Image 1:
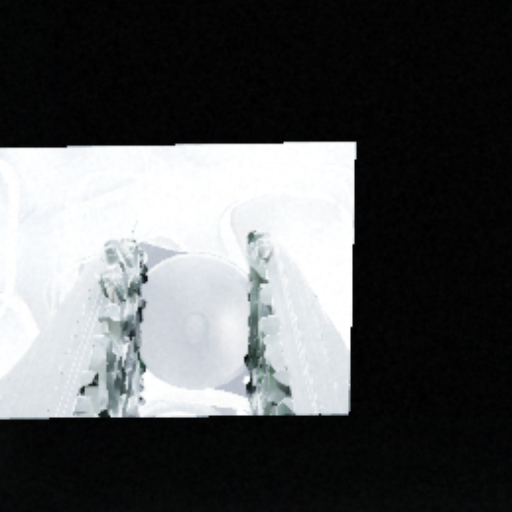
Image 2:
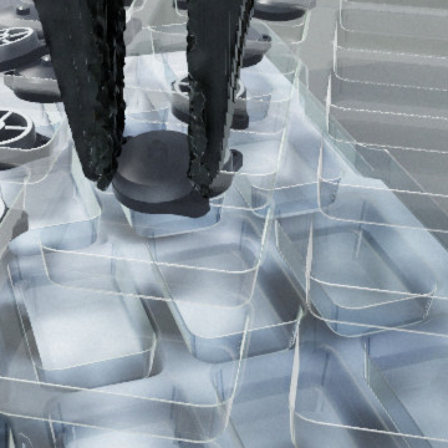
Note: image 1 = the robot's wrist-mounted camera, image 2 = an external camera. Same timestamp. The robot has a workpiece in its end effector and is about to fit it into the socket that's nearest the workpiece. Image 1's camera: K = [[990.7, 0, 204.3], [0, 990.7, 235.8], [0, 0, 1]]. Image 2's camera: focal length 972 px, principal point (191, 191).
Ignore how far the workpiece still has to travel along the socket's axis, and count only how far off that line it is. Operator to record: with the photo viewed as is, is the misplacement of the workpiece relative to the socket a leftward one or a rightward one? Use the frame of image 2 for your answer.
Rightward
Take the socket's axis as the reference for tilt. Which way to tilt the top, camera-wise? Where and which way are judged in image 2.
Away from the camera.
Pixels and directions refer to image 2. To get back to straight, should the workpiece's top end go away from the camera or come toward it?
Away
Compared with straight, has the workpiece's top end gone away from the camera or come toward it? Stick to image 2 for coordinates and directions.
Toward
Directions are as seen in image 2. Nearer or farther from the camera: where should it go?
nearer
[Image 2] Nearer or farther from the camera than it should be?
farther
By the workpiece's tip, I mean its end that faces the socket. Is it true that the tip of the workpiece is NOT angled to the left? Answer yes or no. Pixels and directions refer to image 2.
yes
